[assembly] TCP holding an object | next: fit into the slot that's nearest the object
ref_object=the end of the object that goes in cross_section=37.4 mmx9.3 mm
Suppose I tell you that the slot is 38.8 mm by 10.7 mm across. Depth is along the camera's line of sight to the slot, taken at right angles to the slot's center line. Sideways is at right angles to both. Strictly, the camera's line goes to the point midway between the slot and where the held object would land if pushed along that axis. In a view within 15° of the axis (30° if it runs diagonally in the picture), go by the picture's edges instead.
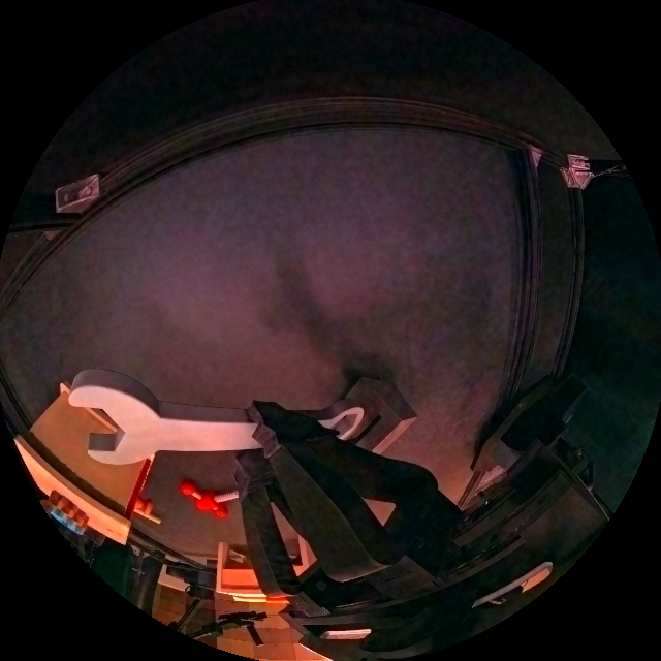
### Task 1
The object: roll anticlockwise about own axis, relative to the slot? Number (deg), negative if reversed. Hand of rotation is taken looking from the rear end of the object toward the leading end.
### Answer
4

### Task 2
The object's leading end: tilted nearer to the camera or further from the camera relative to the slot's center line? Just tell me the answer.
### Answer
Nearer

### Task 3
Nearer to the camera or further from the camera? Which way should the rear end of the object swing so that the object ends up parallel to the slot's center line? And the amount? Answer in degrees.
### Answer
Nearer, 3 degrees

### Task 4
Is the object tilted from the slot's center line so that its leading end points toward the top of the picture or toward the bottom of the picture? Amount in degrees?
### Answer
0 degrees

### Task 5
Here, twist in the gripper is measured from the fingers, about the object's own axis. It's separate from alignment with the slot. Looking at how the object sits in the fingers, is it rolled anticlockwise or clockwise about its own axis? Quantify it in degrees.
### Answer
Anticlockwise, 3 degrees

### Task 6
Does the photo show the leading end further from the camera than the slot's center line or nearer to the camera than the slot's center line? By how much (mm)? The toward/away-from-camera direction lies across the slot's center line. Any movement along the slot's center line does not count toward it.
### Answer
0 mm
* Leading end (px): (353, 421)
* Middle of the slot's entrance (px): (360, 430)
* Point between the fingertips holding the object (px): (246, 421)
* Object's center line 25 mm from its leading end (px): (331, 423)
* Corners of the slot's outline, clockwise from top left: (372, 407), (382, 417), (349, 451), (341, 441)
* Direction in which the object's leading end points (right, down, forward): [0.64, 0.23, 0.73]
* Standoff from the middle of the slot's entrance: 7 mm
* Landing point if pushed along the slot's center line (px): (359, 420)
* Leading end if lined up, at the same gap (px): (355, 431)
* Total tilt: 3 degrees
